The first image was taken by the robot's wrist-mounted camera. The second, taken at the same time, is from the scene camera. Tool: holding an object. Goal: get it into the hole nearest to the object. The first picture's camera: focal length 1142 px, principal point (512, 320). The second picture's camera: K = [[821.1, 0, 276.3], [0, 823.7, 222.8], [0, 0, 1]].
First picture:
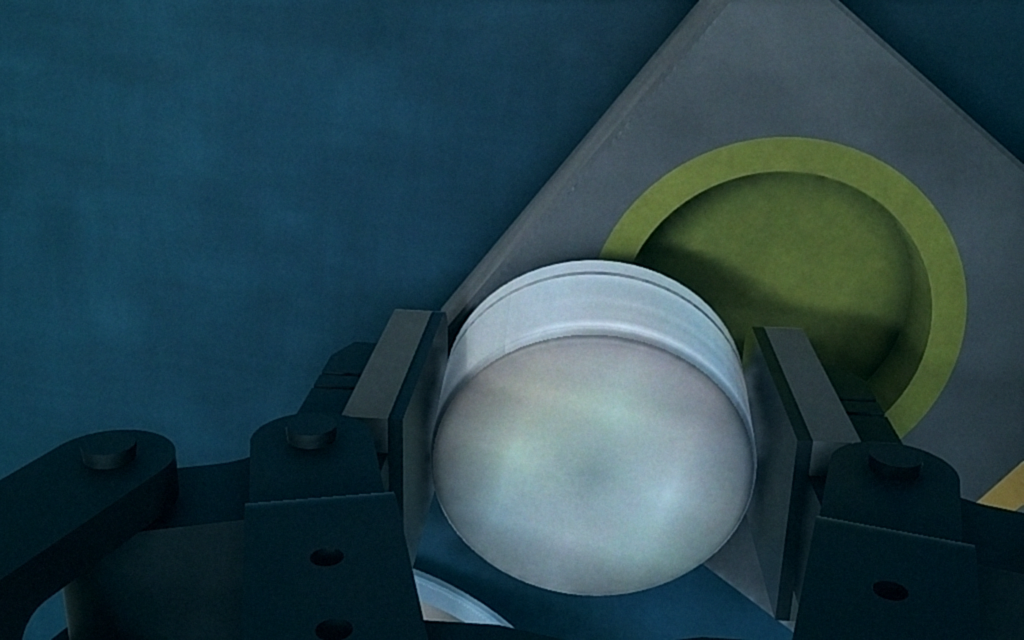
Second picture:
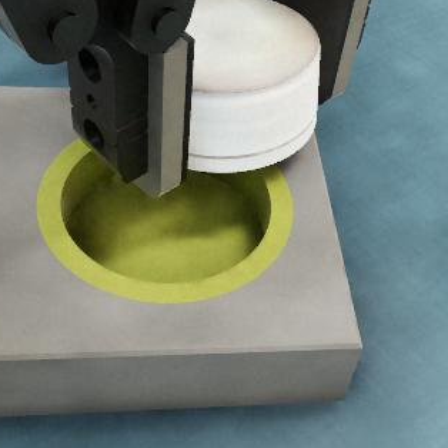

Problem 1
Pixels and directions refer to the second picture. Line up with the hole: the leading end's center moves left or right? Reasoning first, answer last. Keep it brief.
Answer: Leading end at (222, 113), hole at (167, 199)
Gap along the axis ≈ 3.0 mm
Pushed straight in, it lands at (221, 124)
Its miss has a component of 47.6 px right
Scale that way ≈ 4.79 px/mm
Offset = 47.6 / 4.79 = 9.9 mm
Answer: left
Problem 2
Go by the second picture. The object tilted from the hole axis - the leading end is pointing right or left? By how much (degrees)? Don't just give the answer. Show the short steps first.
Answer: Leading end at (222, 113)
10 mm back along its center line: (222, 74)
If it were straight, that would be at (226, 77)
The difference has a component of 4.5 px left
At about 4.8 px/mm, that's 4.5 / 4.8 = 0.9 mm
Its back end leans asin(0.9 / 10) = 5° that way, so its leading end points right
Answer: right, 5°
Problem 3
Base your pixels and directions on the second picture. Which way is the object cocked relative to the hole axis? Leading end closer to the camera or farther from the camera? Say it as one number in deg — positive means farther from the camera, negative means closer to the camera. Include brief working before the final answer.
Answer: Leading end at (222, 113)
10 mm back along its center line: (222, 74)
If it were straight, that would be at (226, 77)
The difference has a component of 3.0 px farther from the camera
At about 3.01 px/mm, that's 3.0 / 3.01 = 1.0 mm
Its back end leans asin(1.0 / 10) = 6° that way, so its leading end points closer to the camera
Answer: -6
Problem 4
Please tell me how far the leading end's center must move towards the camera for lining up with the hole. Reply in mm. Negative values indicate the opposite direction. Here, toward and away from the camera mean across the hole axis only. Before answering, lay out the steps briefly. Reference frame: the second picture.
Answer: The second picture: leading end at (222, 113), hole at (167, 199)
The first picture: leading end at (593, 393), hole at (773, 322)
Let g be the gap along the axis, d the offset away from the second picture's camera, and s the offset to the right in the second picture
s ≈ 9.9 mm
In the second picture it looks 19.2 mm out along the axis: 0.68 g + 0.73 d - 0.03 s = 19.2
In the first picture it looks -25.9 mm across the axis (right is positive): -0.93 d - 0.36 s = -25.9
Solving: g = 2.9 mm, d = 24.0 mm
Answer: 24.0
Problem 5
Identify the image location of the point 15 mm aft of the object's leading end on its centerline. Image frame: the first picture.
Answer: (591, 457)
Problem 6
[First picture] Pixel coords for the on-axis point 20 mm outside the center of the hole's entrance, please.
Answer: (796, 382)
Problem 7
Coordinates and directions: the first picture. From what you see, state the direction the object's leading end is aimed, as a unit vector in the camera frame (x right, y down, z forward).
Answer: [0.07, -0.48, 0.87]
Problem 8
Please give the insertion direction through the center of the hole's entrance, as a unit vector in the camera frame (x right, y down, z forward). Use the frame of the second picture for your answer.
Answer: [-0.13, 0.66, 0.74]
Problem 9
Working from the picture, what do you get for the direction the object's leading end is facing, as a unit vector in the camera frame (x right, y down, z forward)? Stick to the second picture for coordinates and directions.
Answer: [-0.03, 0.74, 0.68]
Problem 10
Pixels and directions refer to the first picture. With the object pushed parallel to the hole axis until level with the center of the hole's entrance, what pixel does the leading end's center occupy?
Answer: (593, 384)
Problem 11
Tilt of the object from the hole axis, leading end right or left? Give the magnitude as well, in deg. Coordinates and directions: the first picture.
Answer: right, 2°
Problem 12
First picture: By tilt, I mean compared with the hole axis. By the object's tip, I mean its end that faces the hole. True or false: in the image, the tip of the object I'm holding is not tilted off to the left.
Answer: True
